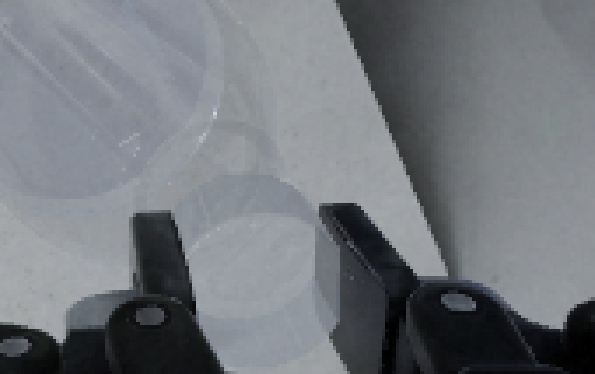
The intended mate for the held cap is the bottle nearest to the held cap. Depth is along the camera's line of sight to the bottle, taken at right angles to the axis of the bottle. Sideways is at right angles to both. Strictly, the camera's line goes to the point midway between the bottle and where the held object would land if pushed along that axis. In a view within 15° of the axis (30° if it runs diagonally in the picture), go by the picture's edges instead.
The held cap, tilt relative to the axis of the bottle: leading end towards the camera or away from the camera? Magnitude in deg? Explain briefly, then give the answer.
Leading end at x=241, y=248
10 mm back along its center line: x=251, y=273
If it were straight, that would be at x=268, y=275
The difference has a component of 11.5 px towards the camera
At about 4.3 px/mm, that's 11.5 / 4.3 = 2.7 mm
Its rear end leans asin(2.7 / 10) = 16° that way, so its leading end points away from the camera
Answer: Away, 16°
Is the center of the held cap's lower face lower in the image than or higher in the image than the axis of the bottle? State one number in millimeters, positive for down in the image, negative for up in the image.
2.9
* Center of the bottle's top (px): x=213, y=200
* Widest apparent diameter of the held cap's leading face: 164 px
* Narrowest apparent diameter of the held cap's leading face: 144 px
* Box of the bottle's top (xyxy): [136, 122, 286, 273]
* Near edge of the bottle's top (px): x=163, y=151
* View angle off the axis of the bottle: 38°
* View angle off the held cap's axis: 28°
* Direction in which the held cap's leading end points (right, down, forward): [-0.02, -0.38, 0.93]
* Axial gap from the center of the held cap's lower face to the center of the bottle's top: 17.0 mm
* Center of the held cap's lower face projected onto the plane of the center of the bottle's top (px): x=199, y=207
